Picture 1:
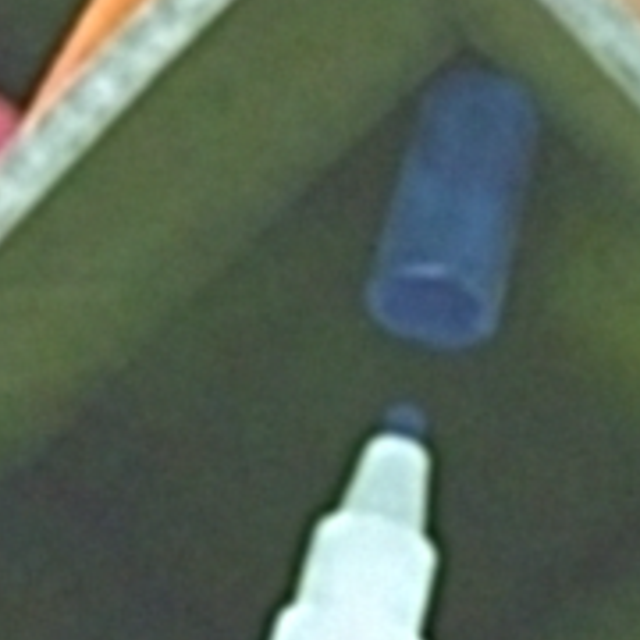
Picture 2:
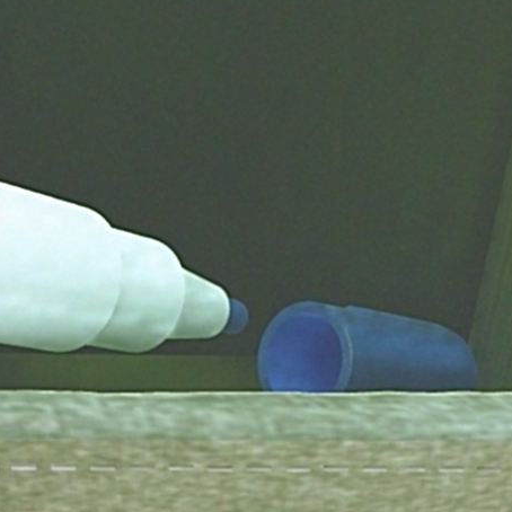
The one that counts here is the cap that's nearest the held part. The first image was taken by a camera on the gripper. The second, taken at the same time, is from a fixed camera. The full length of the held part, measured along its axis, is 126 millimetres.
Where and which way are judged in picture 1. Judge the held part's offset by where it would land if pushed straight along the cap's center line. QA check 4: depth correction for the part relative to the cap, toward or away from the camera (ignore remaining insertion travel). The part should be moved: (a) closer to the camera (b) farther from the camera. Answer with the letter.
b
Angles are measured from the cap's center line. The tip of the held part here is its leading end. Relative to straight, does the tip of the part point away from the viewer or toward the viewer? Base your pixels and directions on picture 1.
away
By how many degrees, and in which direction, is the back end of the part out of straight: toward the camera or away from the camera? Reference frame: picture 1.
3°, toward the camera
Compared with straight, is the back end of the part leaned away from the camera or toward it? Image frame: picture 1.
Toward the camera
